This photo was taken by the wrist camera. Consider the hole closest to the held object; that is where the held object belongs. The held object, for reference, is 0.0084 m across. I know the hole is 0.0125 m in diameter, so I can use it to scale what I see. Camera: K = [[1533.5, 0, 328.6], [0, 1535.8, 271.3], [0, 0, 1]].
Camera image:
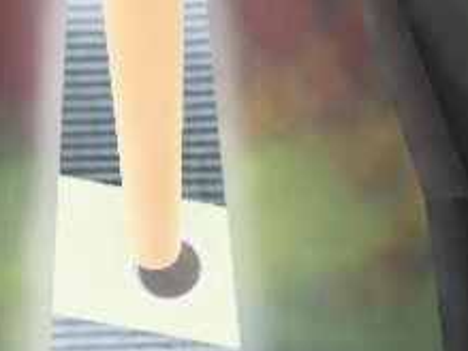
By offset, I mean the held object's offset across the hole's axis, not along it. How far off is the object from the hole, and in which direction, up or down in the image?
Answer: 2.5 mm up
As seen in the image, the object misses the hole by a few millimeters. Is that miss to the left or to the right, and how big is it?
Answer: To the left, 1.8 mm
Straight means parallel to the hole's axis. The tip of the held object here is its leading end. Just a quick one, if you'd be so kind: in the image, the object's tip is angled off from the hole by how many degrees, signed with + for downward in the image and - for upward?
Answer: +14.0°
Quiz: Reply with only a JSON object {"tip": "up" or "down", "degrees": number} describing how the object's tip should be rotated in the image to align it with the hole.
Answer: {"tip": "up", "degrees": 14.0}
